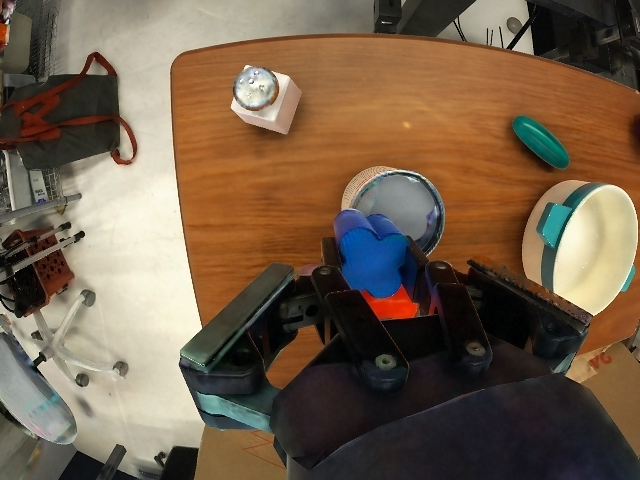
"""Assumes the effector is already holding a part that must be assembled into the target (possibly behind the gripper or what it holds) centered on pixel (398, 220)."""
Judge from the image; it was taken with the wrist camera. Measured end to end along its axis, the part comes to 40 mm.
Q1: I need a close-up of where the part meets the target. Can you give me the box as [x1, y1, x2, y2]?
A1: [200, 90, 470, 360]
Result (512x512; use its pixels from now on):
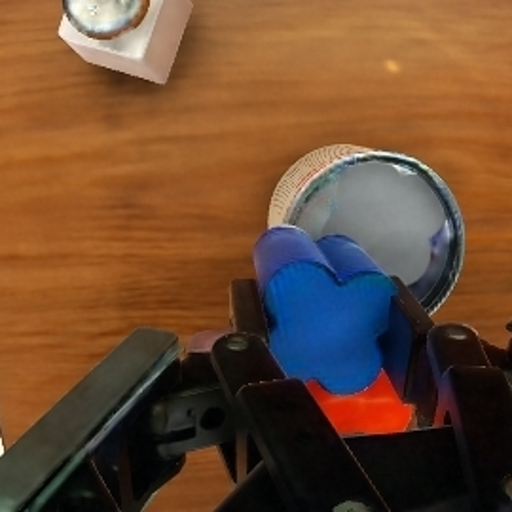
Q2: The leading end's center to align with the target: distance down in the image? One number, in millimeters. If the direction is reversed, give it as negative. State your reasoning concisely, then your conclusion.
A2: Leading end at [303, 283], target at [375, 248]
Gap along the axis ≈ 2.7 mm
Pushed straight in, it lands at [302, 281]
Its miss has a component of 33.4 px down in the image
Scale that way ≈ 2.95 px/mm
Offset = 33.4 / 2.95 = 11.3 mm
Answer: -11.3
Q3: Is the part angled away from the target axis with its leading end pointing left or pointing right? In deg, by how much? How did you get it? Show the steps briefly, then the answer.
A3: Leading end at [303, 283]
30 mm back along its center line: [320, 318]
If it were straight, that would be at [317, 312]
The difference has a component of 3.4 px right
At about 3.54 px/mm, that's 3.4 / 3.54 = 1.0 mm
Its tail end leans asin(1.0 / 30) = 2° that way, so its leading end points left
Answer: left, 2 deg
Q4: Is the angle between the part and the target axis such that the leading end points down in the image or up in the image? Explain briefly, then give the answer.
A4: Leading end at [303, 283]
30 mm back along its center line: [320, 318]
If it were straight, that would be at [317, 312]
The difference has a component of 5.4 px down in the image
At about 3.41 px/mm, that's 5.4 / 3.41 = 1.6 mm
Its tail end leans asin(1.6 / 30) = 3° that way, so its leading end points up in the image
Answer: up
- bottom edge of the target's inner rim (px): [370, 330]
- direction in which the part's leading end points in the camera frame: [-0.04, -0.32, 0.95]
